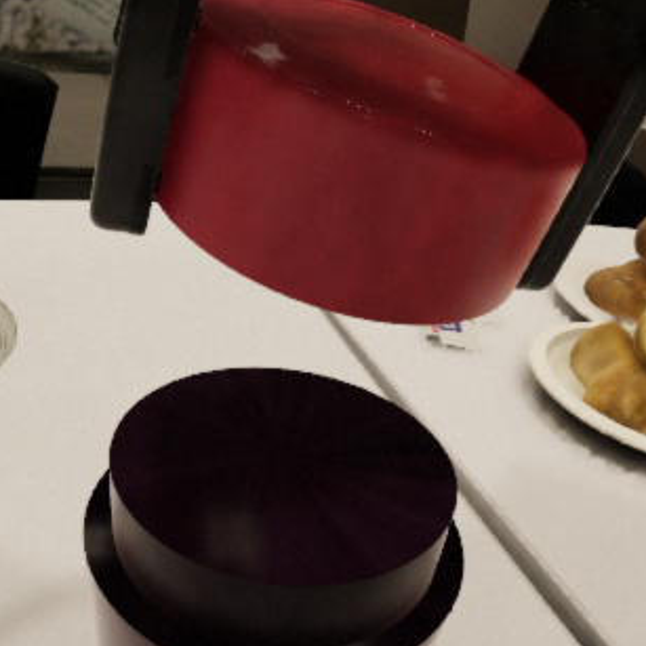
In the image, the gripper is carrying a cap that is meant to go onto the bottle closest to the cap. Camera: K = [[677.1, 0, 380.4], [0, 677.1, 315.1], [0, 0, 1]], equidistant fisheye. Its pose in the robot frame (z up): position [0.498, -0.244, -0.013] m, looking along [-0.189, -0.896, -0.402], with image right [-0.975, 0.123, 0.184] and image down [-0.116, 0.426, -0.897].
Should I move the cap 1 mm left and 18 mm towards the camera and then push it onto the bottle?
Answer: Not yet. Swing the cap's upper end 10° left and 12° away from the camera, pivoting on its leading end. Then make that move, and slide it straight on.

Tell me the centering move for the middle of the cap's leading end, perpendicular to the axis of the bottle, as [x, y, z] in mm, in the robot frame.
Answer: [3.1, 17.4, 0.0]

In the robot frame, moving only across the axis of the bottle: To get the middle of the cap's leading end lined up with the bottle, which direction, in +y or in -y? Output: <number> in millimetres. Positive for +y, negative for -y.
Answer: 17

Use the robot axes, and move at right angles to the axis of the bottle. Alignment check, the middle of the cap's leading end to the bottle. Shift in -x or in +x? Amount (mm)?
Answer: +x, 3 mm

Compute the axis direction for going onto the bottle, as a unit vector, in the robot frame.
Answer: [0.00, 0.00, -1.00]

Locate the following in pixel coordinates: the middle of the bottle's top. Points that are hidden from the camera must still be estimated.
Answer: (285, 455)

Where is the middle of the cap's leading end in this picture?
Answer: (338, 195)

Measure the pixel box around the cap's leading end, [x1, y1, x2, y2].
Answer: [143, 108, 516, 328]

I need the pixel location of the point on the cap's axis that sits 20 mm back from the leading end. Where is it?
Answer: (395, 51)

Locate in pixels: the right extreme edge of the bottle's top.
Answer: (458, 478)

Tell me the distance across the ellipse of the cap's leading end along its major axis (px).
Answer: 394 px

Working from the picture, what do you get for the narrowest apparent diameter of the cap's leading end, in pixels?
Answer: 183 px

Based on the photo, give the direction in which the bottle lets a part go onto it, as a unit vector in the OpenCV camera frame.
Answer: [-0.18, 0.90, 0.40]

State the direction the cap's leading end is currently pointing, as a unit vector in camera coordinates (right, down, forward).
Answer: [-0.35, 0.75, 0.56]

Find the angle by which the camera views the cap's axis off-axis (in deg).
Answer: 64°

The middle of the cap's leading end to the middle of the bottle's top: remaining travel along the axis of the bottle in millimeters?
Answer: 28 mm

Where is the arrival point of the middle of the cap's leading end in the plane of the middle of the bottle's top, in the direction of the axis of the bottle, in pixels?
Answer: (307, 383)
